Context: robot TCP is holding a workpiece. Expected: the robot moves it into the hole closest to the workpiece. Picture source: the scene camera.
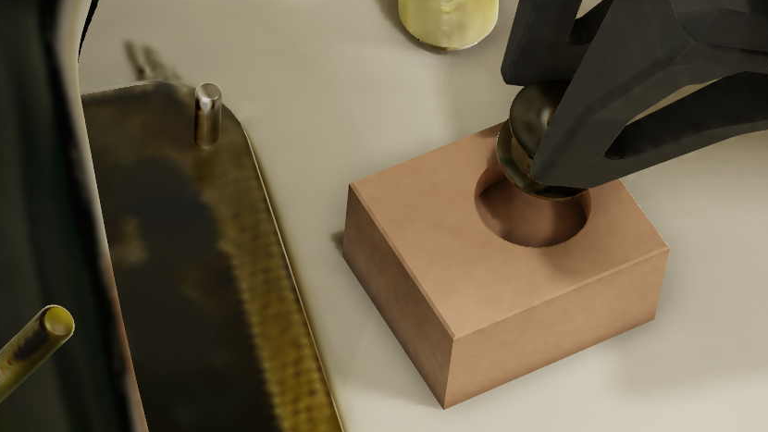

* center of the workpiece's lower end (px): (548, 154)
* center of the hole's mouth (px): (532, 199)
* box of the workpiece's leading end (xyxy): [496, 108, 599, 201]
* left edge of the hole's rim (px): (474, 190)
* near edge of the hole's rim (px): (525, 246)
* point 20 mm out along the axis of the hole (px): (543, 135)
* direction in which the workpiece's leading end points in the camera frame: [-0.22, 0.49, 0.84]
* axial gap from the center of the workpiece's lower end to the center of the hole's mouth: 9.2 mm
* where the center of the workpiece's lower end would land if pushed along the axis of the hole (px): (543, 183)

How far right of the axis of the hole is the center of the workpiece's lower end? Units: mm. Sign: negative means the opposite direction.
1.5

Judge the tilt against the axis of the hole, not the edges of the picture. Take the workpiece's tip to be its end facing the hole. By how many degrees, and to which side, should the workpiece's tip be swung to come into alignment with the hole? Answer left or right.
9 degrees, right

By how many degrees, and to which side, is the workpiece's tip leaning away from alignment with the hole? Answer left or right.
9 degrees, left

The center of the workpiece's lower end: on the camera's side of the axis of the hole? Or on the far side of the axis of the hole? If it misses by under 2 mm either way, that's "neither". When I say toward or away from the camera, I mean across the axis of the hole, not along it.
far side
